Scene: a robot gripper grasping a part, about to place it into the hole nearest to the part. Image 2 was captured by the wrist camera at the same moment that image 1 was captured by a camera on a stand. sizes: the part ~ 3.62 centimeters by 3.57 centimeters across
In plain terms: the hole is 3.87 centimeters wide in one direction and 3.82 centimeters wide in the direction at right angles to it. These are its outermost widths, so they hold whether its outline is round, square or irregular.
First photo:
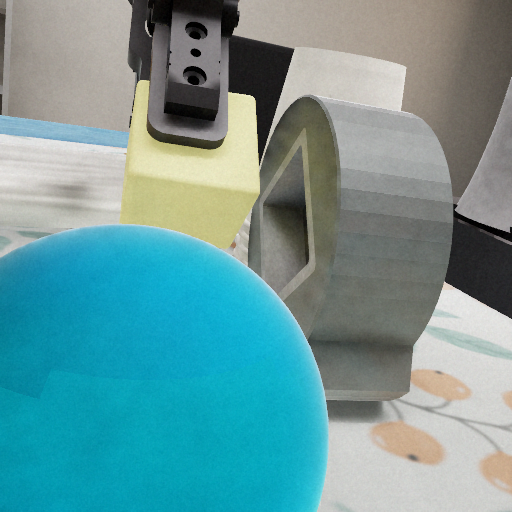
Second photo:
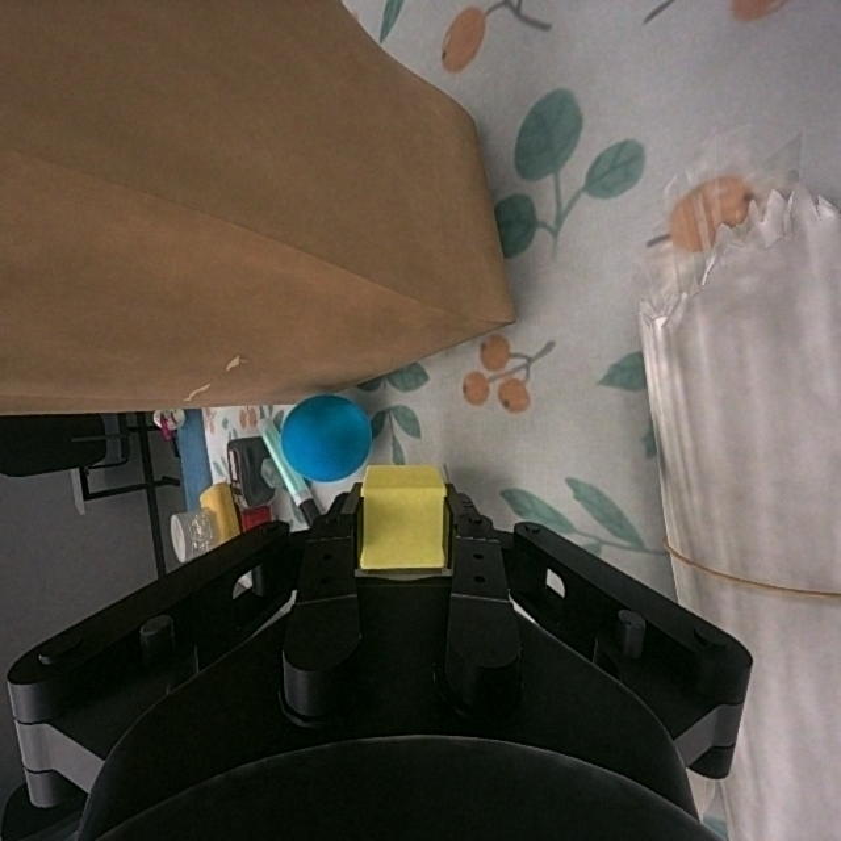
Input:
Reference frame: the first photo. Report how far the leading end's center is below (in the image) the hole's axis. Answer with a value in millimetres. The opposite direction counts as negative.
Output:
-14.9
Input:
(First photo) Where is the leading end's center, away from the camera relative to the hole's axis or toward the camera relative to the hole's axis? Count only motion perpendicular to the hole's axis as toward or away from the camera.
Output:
away
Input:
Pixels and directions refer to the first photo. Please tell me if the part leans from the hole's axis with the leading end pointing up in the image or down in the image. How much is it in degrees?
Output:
up, 0.3°
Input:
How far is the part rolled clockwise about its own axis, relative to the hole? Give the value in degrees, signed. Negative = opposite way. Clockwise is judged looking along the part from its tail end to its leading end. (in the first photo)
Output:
-2.2
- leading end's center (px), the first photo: (242, 176)
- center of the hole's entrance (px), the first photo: (282, 228)
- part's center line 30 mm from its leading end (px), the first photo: (147, 163)
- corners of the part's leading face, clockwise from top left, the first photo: (256, 94), (261, 194), (229, 250), (227, 161)
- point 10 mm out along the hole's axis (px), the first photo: (252, 225)
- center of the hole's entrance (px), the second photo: (403, 552)
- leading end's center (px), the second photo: (402, 547)
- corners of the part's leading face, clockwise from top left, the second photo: (367, 530), (434, 529), (445, 568), (360, 570)
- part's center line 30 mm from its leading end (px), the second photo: (403, 487)
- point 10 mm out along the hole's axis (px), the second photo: (403, 535)
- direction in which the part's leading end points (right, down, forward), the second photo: [-0.02, 0.99, 0.14]
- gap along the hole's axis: 13.0 mm
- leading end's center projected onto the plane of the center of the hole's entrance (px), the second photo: (401, 572)
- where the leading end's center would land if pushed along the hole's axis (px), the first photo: (281, 181)
